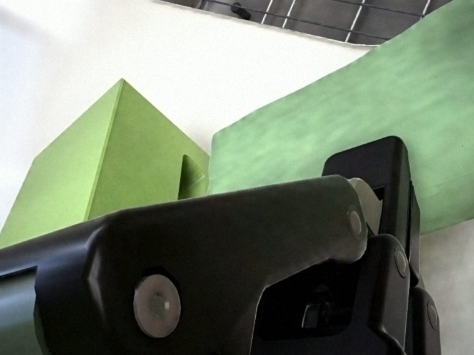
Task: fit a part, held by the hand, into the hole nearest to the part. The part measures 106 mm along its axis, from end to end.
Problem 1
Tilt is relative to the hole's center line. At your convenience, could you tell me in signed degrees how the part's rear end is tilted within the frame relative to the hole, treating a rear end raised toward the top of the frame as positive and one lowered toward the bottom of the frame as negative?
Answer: -9.0°
